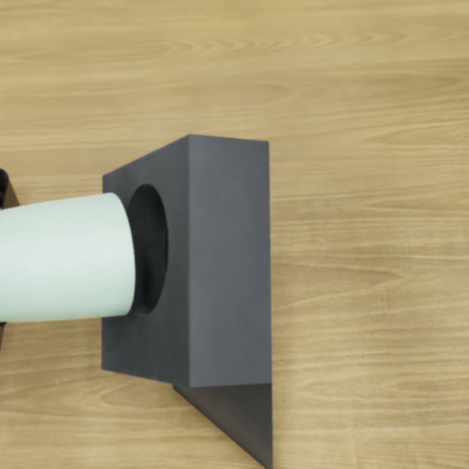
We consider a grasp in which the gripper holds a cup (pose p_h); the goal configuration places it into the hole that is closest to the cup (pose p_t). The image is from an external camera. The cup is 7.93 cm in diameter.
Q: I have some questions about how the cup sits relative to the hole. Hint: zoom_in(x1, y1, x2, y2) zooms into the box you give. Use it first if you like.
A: zoom_in(0, 100, 270, 370)
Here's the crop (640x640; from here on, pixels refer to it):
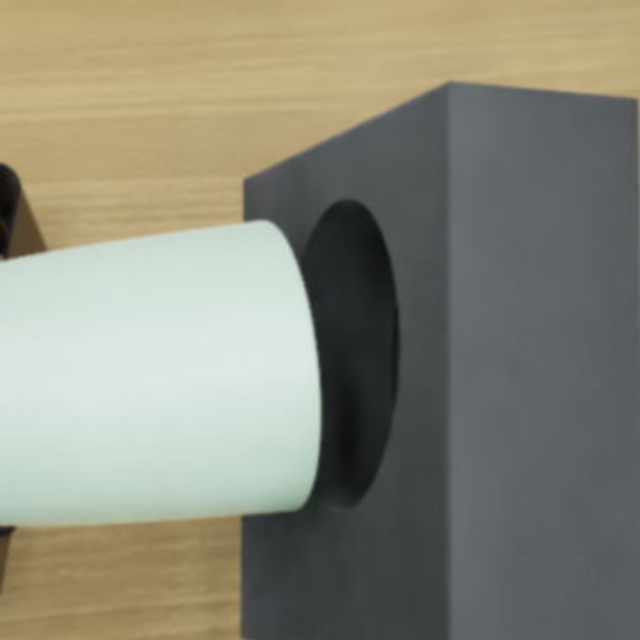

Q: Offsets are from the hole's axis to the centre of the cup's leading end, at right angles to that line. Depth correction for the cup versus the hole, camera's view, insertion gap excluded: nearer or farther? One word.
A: nearer

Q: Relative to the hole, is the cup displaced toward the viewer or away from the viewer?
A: Away from the viewer

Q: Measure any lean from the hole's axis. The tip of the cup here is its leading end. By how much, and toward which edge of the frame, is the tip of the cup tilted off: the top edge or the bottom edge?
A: 7° toward the top edge

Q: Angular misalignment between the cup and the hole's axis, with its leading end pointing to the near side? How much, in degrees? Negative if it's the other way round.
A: 4

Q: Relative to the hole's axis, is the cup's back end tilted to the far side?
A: yes
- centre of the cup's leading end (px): [278, 364]
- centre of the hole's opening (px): [339, 354]
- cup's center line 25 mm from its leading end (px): [185, 374]
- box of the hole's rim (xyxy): [287, 199, 399, 512]
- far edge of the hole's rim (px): [287, 353]
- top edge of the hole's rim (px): [343, 195]
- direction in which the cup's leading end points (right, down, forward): [0.92, -0.10, 0.39]
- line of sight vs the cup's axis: 75°
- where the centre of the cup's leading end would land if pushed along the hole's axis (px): [307, 365]
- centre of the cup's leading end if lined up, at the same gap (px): [309, 353]
